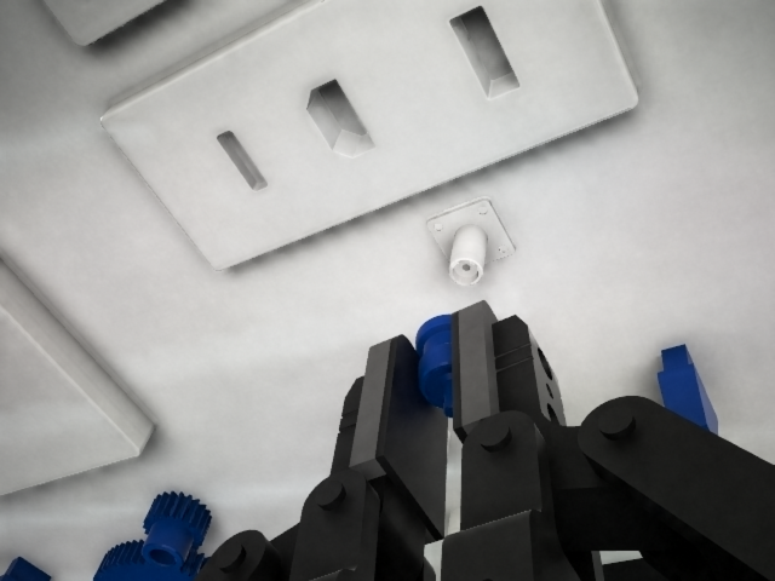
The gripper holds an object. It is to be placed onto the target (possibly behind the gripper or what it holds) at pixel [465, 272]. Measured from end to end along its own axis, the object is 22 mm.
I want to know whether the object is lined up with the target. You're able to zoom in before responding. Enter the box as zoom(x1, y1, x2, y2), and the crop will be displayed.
zoom(310, 180, 570, 440)
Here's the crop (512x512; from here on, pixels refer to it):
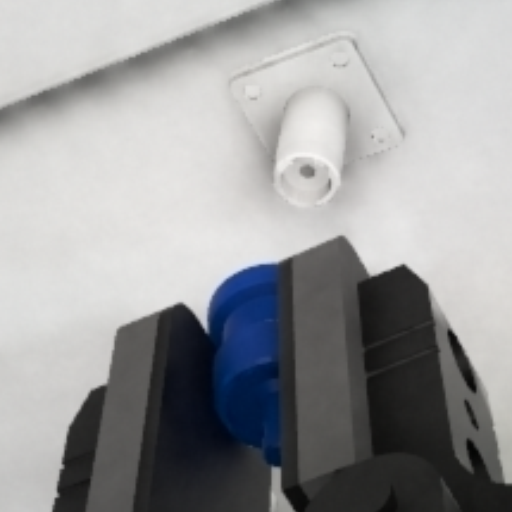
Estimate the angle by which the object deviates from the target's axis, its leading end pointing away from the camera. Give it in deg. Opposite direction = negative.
1
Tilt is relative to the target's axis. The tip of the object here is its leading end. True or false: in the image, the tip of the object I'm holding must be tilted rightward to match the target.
True
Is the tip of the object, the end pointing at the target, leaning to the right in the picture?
No
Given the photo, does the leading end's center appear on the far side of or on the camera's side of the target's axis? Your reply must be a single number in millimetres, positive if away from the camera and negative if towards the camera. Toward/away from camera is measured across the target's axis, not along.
-4.1
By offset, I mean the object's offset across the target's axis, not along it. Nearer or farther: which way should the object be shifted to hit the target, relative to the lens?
Farther
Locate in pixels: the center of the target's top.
(305, 182)
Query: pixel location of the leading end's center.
(273, 311)
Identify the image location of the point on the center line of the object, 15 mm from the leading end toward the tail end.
(279, 409)
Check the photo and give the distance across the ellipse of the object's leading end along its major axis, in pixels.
133 px
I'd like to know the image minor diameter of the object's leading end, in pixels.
101 px
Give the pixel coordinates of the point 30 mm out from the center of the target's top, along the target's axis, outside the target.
(279, 346)
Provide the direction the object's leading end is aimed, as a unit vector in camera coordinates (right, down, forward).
[0.02, -0.60, 0.80]
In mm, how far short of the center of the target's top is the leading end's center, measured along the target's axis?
29.3 mm
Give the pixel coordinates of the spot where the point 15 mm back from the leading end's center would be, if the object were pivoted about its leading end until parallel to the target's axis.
(257, 409)
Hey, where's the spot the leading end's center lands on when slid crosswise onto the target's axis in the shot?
(280, 341)
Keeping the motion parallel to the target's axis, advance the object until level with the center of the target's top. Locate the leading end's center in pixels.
(300, 153)
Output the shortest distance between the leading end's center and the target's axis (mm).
4.3 mm
